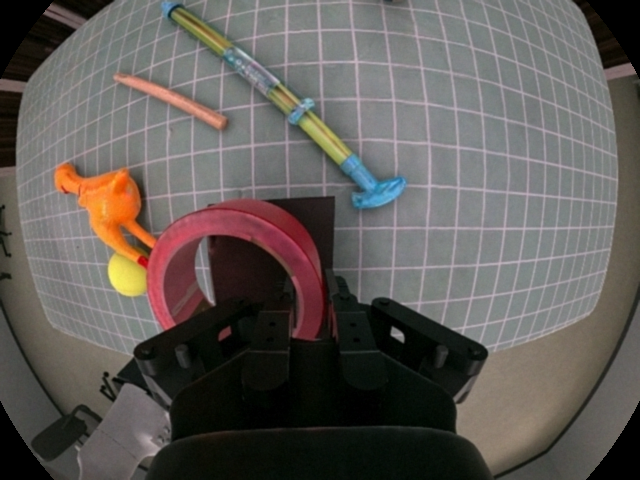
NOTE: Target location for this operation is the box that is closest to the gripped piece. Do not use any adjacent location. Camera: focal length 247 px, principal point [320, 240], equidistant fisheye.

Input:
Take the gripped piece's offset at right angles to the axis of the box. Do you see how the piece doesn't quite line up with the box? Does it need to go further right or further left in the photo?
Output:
It needs to go further right.
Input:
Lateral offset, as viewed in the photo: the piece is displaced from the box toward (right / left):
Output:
Left
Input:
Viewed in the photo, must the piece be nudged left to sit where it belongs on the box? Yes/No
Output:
No
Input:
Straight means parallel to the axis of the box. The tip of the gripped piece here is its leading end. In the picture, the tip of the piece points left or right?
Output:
left
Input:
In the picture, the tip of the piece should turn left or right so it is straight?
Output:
right
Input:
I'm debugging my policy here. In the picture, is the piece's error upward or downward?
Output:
Upward
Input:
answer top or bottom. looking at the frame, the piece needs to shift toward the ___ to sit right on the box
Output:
bottom
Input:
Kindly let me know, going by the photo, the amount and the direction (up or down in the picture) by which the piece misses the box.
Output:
Up, 6.2 mm
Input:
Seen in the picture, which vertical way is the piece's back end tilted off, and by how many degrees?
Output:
Down, 2°
